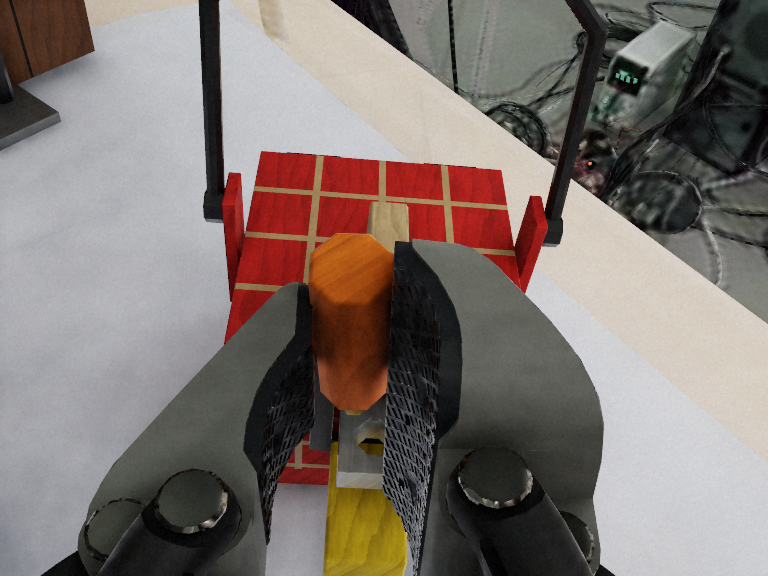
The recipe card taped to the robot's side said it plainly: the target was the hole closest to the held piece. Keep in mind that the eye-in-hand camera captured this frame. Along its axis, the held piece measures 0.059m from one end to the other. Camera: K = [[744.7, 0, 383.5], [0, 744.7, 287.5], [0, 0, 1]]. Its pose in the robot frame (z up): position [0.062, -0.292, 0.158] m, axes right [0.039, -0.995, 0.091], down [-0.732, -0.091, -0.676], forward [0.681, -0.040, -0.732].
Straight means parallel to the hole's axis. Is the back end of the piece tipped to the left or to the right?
left

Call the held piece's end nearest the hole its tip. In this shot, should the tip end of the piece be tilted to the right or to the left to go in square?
It should be tilted to the left.

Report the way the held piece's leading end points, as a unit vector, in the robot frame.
[0.22, -0.05, -0.97]

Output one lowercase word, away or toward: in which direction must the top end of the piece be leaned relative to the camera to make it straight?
away

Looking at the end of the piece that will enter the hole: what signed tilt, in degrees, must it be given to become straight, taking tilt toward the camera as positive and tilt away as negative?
13°

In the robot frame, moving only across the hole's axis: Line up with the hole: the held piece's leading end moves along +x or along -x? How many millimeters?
-x, 2 mm

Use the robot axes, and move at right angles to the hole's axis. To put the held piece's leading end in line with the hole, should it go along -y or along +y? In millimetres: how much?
-y, 5 mm

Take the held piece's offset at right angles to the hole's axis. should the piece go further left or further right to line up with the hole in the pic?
further right

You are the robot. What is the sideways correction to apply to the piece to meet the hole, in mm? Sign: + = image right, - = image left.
+5 mm

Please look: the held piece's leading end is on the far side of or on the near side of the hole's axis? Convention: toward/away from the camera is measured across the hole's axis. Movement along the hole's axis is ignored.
far side

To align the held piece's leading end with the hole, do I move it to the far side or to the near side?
near side

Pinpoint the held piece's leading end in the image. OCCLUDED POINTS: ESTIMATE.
(354, 408)

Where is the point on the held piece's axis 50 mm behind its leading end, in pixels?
(352, 295)

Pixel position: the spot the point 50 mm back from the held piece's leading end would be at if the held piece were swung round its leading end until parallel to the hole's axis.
(372, 244)

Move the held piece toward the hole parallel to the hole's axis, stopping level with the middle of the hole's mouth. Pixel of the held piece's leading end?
(351, 430)
